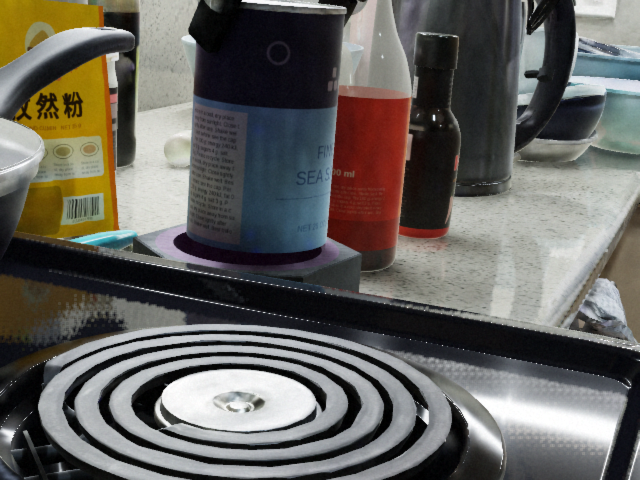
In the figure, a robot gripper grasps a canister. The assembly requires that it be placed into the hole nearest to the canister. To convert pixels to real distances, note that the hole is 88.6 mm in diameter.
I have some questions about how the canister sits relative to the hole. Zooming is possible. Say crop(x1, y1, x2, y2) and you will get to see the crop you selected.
crop(60, 0, 410, 350)
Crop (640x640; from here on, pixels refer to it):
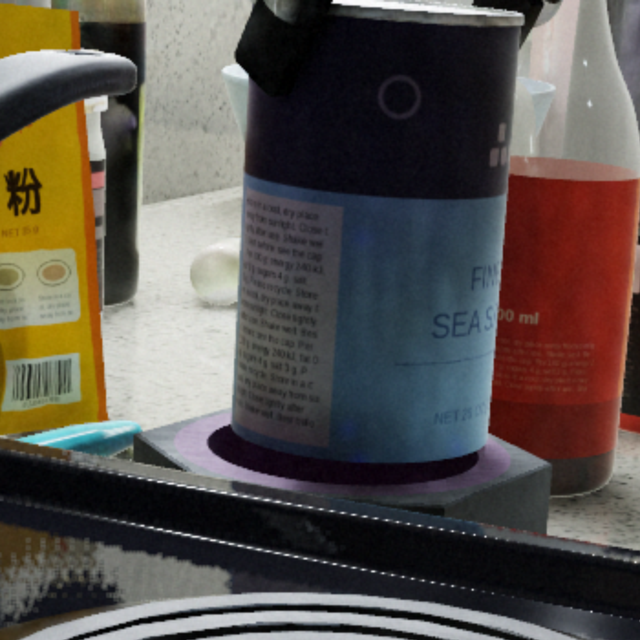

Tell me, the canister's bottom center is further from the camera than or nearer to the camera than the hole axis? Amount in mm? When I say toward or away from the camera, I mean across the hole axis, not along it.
Can't tell exactly from this view: somewhere between 3.0 mm nearer and 7.0 mm further. A closer look or another angle would help.

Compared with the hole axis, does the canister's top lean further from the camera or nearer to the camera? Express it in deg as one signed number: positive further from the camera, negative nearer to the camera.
+1

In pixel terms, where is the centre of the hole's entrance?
(343, 447)

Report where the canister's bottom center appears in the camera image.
(359, 429)

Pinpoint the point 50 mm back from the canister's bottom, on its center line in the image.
(368, 279)

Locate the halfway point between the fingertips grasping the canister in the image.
(355, 111)

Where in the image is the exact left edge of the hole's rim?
(207, 439)

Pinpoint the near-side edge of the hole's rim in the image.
(340, 484)

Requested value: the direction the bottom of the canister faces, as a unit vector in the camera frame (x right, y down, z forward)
[-0.07, 0.97, 0.24]

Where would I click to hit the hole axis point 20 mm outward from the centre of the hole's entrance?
(347, 388)

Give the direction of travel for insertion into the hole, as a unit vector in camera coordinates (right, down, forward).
[-0.08, 0.97, 0.25]

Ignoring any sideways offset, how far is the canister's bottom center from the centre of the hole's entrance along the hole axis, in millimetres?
5.8 mm

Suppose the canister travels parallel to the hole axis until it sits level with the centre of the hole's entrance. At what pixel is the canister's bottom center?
(358, 446)

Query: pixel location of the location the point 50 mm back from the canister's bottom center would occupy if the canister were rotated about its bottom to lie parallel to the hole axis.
(369, 279)

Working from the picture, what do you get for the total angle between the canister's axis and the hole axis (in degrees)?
1 deg
